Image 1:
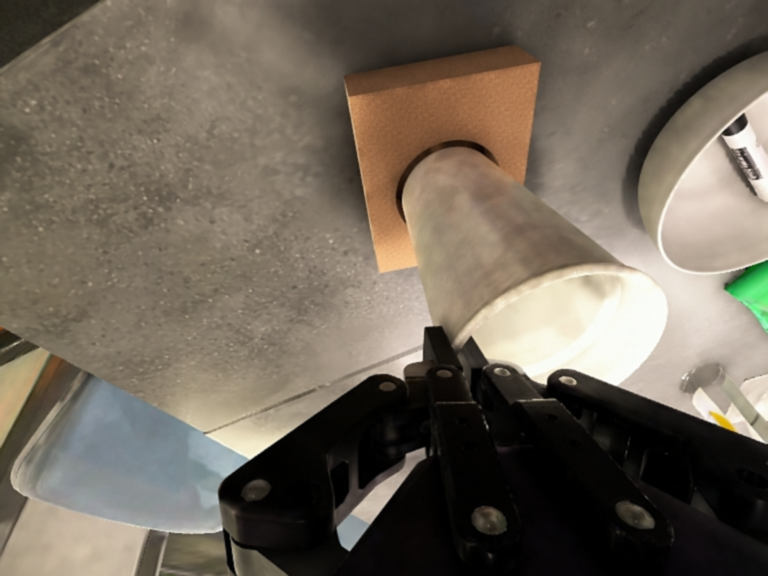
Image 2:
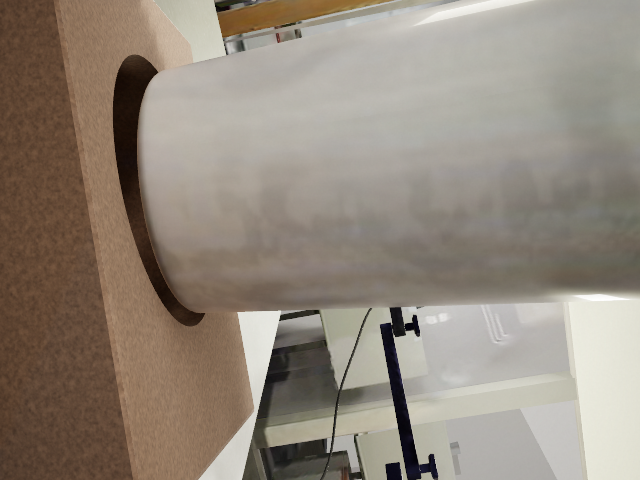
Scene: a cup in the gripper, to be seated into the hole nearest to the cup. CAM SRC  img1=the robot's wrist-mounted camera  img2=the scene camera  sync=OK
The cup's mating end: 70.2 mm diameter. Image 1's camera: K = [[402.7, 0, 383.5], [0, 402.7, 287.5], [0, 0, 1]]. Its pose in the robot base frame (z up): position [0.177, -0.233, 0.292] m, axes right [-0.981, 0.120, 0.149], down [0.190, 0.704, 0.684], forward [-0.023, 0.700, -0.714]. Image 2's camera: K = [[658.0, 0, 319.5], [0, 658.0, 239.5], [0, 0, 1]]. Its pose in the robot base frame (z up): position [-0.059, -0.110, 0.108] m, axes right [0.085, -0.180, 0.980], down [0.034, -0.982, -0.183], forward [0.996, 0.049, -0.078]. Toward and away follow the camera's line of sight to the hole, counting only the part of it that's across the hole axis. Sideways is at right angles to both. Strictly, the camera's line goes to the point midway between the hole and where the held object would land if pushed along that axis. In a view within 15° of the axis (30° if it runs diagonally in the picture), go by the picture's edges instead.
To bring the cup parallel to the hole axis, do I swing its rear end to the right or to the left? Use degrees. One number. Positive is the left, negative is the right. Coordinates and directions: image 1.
3
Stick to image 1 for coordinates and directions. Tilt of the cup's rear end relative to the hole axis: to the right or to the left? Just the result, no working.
Right
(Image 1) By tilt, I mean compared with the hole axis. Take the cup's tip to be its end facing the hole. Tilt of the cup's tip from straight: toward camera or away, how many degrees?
Away, 3°
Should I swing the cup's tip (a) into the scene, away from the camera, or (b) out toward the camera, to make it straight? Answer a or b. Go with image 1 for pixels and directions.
b
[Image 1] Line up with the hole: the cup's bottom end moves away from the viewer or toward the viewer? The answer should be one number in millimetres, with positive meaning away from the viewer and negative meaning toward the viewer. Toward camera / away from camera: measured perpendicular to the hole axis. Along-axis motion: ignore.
1.1
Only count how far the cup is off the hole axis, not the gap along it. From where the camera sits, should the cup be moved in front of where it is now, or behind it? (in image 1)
behind
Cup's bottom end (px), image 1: (448, 193)
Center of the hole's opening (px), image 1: (448, 192)
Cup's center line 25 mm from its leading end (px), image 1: (460, 211)
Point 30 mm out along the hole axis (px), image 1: (461, 217)
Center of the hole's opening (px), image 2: (171, 192)
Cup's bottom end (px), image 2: (181, 193)
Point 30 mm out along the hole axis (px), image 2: (278, 171)
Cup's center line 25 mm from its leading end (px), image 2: (271, 182)
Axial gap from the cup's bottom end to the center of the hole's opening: 2.5 mm
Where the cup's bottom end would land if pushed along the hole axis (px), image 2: (172, 195)
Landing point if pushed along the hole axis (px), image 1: (447, 191)
